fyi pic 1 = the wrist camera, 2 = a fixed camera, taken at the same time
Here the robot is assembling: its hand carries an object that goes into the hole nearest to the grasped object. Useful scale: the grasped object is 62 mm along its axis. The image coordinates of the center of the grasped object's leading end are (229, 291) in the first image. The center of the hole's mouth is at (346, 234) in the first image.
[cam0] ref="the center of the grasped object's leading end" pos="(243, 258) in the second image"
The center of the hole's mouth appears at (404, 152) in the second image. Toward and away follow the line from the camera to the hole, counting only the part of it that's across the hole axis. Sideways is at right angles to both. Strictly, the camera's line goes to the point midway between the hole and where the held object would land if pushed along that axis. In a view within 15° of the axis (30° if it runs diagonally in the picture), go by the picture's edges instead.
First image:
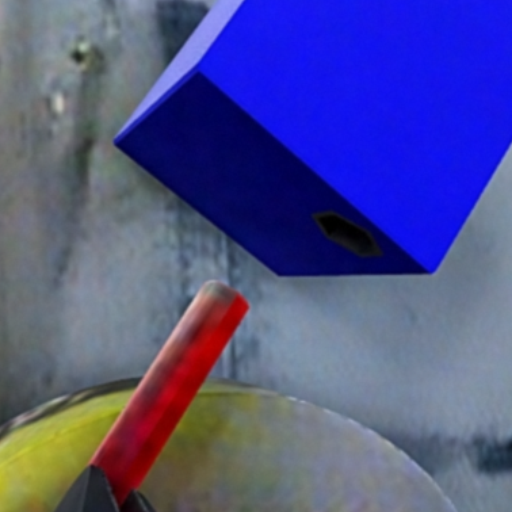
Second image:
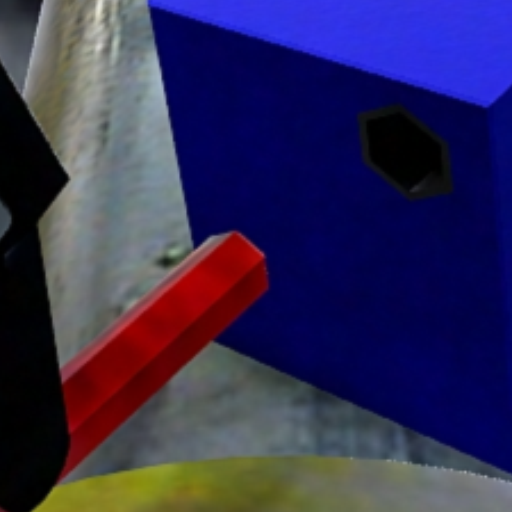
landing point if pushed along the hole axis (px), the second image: (339, 171)
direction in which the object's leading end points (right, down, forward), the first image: [0.53, -0.82, 0.21]
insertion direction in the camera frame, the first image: [0.55, -0.81, 0.20]
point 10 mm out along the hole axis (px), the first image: (308, 295)

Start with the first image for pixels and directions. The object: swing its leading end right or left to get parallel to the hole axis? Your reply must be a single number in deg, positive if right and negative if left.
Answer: +1
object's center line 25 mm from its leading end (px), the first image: (125, 455)
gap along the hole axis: 15.0 mm
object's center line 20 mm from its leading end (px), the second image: (100, 387)
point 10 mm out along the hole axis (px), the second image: (340, 212)
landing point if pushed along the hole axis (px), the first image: (287, 202)

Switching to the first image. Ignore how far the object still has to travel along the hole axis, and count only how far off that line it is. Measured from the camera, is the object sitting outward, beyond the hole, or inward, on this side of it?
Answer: Outward

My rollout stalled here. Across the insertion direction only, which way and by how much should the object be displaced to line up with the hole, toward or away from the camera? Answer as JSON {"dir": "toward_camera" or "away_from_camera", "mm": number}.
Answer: {"dir": "toward_camera", "mm": 1.7}
